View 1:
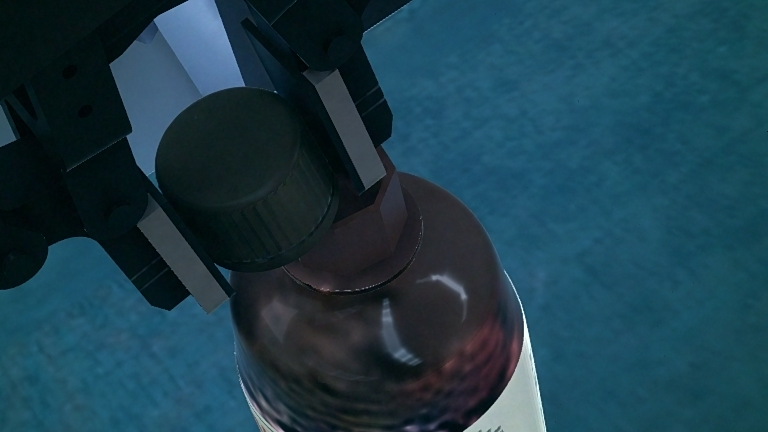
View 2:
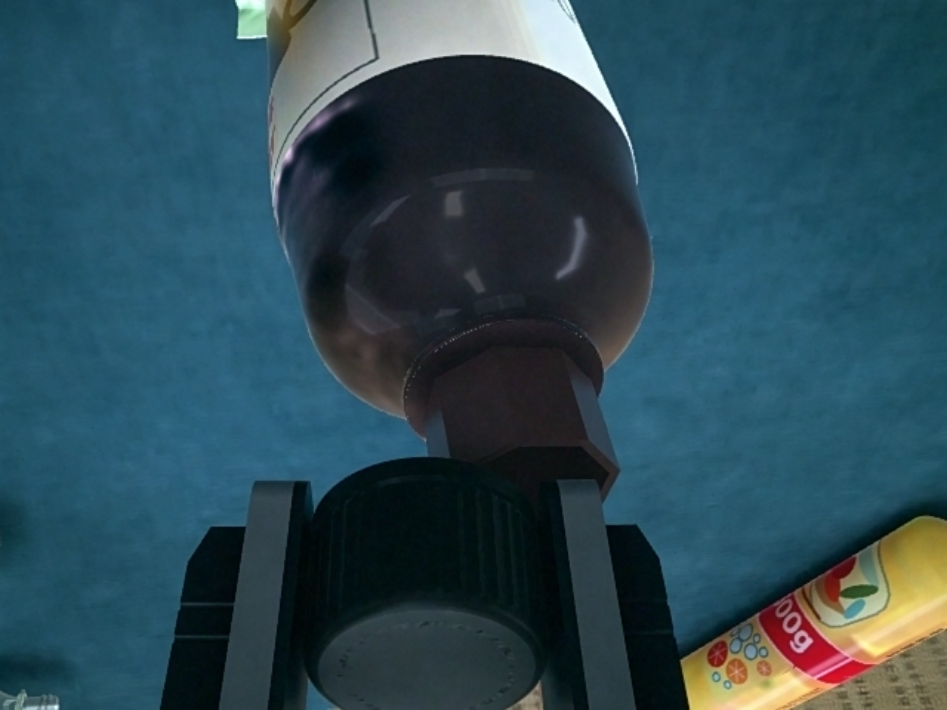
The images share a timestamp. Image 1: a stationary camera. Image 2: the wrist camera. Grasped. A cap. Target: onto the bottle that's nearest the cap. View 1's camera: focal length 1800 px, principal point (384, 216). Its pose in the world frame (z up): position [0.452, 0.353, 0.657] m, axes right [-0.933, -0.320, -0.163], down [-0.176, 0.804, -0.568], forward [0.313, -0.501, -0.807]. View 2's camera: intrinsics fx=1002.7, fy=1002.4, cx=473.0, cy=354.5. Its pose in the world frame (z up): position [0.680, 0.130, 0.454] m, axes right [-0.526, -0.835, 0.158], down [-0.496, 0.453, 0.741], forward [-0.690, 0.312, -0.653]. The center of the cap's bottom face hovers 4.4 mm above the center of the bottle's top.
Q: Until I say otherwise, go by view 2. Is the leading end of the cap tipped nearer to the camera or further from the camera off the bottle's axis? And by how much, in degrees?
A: further, 6 degrees
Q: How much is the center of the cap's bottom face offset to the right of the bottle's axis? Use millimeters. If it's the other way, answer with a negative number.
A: -14.7
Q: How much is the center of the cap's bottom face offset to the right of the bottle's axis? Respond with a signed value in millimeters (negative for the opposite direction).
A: -14.7
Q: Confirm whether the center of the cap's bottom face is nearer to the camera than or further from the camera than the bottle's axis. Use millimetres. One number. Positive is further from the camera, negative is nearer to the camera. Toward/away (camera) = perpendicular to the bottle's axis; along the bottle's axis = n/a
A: -2.2
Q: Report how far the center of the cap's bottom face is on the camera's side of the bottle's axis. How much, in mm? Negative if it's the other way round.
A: +2.2
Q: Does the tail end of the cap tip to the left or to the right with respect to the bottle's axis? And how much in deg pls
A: left, 6 degrees
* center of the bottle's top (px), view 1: (331, 176)
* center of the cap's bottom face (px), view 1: (264, 206)
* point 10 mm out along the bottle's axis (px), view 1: (321, 146)
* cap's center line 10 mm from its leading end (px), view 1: (245, 176)
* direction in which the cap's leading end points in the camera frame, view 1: [0.30, 0.55, 0.78]
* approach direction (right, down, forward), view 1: [0.16, 0.57, 0.81]
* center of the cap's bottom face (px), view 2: (425, 534)
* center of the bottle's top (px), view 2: (529, 493)
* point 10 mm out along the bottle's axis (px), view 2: (544, 558)
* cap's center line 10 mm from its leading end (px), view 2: (426, 600)
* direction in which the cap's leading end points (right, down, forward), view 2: [-0.05, -0.68, 0.73]
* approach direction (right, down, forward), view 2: [-0.16, -0.74, 0.65]
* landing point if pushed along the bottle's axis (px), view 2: (420, 505)
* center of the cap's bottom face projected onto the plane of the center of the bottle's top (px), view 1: (269, 219)
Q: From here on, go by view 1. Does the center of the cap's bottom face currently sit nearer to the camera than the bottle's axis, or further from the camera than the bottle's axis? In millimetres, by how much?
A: nearer, 4.9 mm
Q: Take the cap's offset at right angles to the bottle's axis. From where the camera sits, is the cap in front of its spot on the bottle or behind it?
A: in front
